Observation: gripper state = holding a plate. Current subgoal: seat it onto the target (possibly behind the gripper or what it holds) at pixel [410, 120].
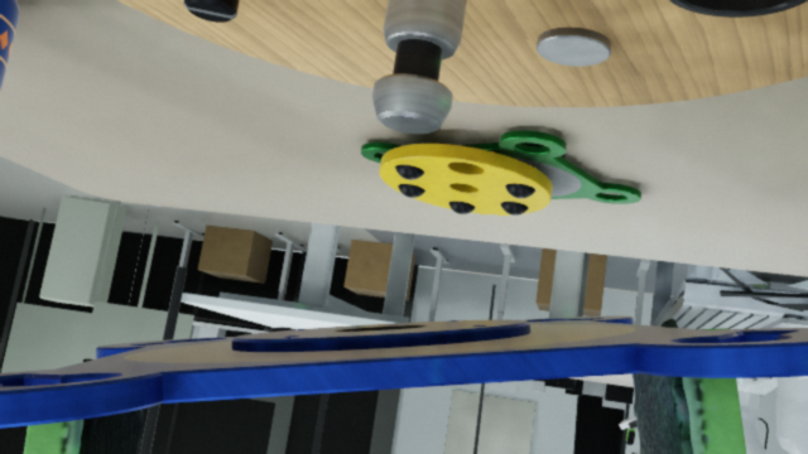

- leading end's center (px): [381, 327]
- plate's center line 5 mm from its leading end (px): [383, 362]
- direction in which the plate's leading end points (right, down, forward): [-0.05, -1.00, 0.08]
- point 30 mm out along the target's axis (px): [379, 319]
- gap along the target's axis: 31.0 mm
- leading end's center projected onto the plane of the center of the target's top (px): [413, 120]
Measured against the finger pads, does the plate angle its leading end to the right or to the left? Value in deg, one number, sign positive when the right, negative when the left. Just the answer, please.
0
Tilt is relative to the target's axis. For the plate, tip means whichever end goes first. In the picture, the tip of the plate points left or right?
left
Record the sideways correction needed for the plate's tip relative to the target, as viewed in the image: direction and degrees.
Right, 12°
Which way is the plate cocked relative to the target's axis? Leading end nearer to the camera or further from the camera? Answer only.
nearer
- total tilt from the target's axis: 13°
